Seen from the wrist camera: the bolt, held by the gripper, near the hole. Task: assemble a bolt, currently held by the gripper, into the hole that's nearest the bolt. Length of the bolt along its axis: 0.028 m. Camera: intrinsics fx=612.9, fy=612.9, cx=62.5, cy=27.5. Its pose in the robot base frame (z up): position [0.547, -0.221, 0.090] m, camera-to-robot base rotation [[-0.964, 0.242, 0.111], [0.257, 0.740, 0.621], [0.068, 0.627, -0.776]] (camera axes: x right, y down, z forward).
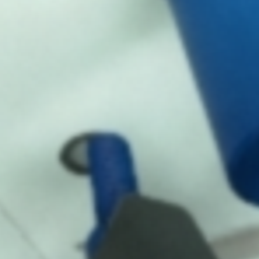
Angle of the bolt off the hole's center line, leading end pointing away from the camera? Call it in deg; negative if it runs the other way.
3.3

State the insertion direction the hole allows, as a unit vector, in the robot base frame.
[0.00, 0.00, -1.00]

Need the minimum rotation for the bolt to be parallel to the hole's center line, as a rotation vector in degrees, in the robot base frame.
[-3, 0, 0]

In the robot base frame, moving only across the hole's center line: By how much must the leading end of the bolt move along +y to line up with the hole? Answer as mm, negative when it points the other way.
2

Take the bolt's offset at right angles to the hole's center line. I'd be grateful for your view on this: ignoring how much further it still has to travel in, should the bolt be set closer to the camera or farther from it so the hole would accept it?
farther

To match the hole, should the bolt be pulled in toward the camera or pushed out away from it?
Pushed out
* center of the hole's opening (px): (93, 154)
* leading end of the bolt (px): (108, 147)
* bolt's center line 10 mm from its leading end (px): (115, 190)

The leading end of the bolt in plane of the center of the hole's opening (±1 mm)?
yes
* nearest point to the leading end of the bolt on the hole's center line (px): (94, 157)
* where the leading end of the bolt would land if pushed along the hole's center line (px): (108, 144)
